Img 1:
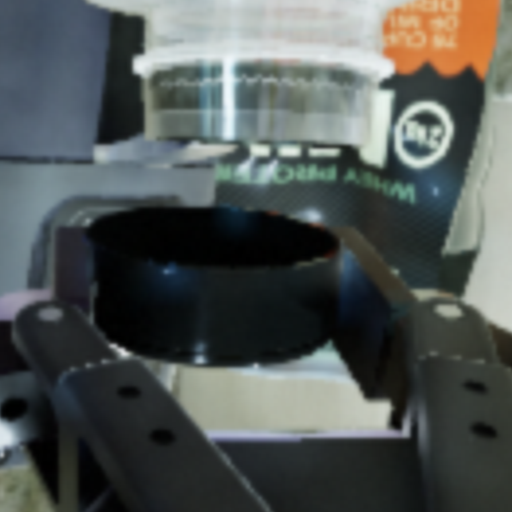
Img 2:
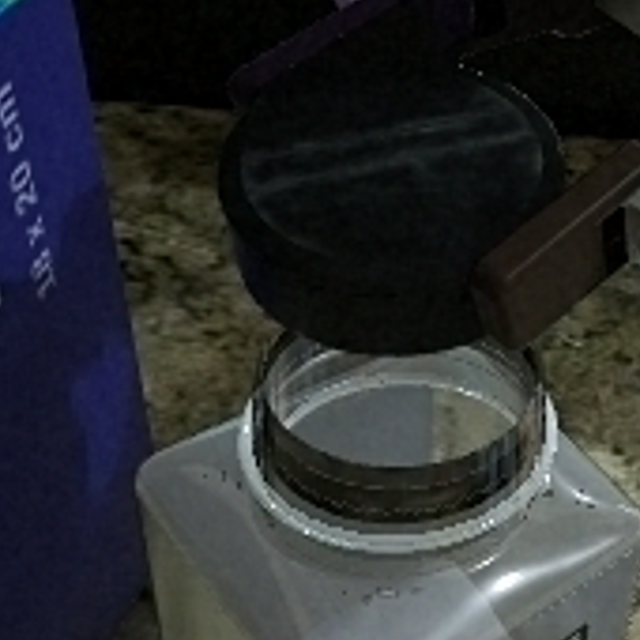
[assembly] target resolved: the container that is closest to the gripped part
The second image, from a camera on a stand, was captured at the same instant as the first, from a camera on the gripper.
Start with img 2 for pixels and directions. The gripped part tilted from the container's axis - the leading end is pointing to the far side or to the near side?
Far side

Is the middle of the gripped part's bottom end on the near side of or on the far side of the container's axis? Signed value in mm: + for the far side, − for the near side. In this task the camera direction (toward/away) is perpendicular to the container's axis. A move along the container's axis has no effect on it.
+14

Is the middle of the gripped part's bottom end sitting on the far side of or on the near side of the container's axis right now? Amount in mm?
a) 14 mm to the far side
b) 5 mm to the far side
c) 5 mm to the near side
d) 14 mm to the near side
a

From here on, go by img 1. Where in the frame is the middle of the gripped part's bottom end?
(209, 232)

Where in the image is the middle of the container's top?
(253, 143)

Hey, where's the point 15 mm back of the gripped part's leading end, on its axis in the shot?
(206, 298)

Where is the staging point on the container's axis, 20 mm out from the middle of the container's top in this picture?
(248, 232)

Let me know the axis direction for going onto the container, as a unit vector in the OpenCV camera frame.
[0.04, -0.99, -0.10]

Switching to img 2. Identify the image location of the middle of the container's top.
(405, 370)

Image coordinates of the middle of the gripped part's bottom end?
(408, 237)

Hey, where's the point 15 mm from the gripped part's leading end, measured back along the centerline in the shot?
(399, 178)

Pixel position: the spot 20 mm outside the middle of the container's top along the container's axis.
(407, 288)

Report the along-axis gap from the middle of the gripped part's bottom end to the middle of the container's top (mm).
20 mm

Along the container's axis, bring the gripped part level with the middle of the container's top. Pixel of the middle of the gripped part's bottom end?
(407, 317)

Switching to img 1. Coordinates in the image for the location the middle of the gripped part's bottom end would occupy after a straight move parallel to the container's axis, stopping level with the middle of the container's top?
(215, 140)
